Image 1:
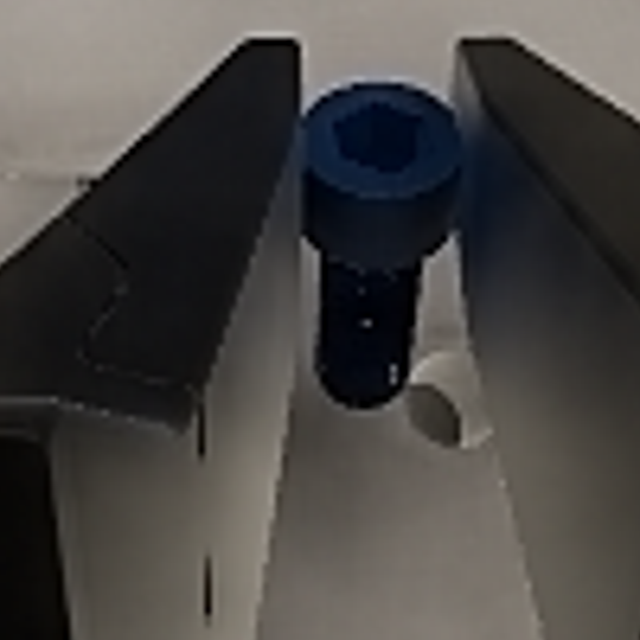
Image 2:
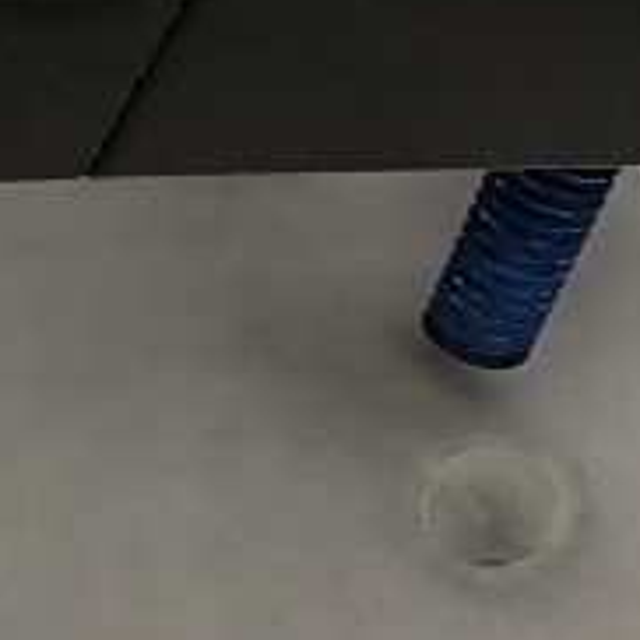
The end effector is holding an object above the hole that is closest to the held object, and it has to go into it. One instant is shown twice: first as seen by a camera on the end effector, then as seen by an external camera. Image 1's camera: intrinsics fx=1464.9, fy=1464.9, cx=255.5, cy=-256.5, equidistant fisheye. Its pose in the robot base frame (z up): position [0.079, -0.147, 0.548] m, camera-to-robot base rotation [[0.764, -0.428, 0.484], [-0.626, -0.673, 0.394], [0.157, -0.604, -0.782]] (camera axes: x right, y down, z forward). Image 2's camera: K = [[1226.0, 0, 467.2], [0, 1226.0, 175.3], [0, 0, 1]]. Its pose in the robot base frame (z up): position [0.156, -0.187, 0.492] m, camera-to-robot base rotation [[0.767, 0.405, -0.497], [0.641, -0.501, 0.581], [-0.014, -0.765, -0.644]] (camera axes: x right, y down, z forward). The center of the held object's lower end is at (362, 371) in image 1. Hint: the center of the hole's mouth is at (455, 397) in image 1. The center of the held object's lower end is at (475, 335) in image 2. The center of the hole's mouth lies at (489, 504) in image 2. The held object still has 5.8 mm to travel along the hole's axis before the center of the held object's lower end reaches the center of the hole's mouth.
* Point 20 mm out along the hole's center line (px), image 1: (528, 342)
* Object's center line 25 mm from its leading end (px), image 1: (379, 163)
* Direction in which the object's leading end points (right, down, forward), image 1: [0.00, 0.88, 0.47]
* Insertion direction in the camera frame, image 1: [-0.16, 0.60, 0.78]
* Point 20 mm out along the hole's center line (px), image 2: (488, 291)
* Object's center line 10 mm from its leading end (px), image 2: (530, 216)
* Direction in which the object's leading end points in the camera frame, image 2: [-0.36, 0.83, 0.42]
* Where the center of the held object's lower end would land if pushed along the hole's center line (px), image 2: (476, 389)
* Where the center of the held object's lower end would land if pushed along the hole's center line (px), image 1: (347, 386)
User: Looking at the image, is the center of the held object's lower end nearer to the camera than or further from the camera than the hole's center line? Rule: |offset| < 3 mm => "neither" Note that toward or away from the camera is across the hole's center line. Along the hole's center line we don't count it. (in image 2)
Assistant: Further
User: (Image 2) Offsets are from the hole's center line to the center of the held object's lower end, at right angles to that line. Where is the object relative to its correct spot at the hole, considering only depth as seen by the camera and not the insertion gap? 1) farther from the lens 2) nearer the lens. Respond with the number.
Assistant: 1
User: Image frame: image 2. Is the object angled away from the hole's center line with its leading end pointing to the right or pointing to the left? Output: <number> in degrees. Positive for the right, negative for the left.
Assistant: -22
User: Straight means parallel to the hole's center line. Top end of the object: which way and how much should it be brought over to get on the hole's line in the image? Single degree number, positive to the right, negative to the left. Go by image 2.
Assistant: -22°
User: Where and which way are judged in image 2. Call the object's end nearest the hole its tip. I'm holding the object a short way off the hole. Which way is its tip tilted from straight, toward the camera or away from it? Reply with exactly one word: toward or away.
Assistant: toward
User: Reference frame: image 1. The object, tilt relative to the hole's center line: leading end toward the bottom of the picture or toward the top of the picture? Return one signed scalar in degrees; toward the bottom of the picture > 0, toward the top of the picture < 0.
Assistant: +24
